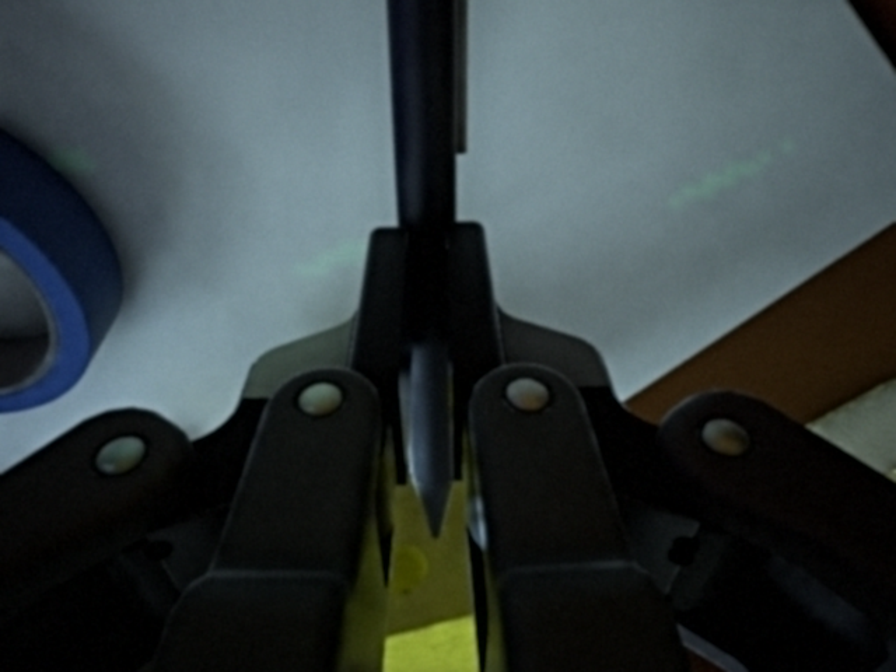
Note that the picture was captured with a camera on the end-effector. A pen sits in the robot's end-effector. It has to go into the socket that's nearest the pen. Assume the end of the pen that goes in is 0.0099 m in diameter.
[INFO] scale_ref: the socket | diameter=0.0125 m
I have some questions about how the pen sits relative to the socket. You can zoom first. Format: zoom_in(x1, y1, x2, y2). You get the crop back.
zoom_in(330, 370, 560, 600)
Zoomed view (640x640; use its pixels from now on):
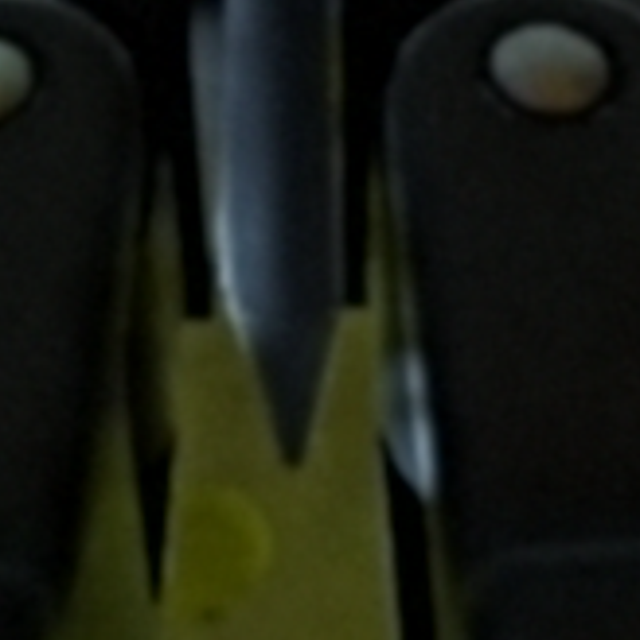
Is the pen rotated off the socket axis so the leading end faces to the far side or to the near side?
Near side
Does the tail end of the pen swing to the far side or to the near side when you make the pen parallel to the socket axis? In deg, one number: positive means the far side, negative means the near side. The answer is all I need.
-14
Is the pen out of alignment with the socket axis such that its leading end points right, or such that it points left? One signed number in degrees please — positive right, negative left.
-1
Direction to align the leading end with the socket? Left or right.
Left
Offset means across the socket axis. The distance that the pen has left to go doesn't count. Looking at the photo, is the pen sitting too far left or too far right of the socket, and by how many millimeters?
Too far right, 9 mm
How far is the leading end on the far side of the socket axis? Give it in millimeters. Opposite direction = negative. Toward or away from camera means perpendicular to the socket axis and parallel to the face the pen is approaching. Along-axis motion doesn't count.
-2
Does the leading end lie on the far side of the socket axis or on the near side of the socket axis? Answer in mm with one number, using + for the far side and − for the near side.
-2
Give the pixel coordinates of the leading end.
(293, 456)
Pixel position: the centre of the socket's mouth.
(198, 548)
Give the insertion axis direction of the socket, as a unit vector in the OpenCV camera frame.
[0.00, 0.73, 0.68]
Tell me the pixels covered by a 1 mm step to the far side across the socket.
10.7
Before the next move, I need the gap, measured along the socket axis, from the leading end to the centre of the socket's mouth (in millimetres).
19 mm
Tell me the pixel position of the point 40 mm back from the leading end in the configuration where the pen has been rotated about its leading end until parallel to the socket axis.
(285, 151)
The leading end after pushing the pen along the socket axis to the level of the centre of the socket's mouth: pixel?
(296, 563)
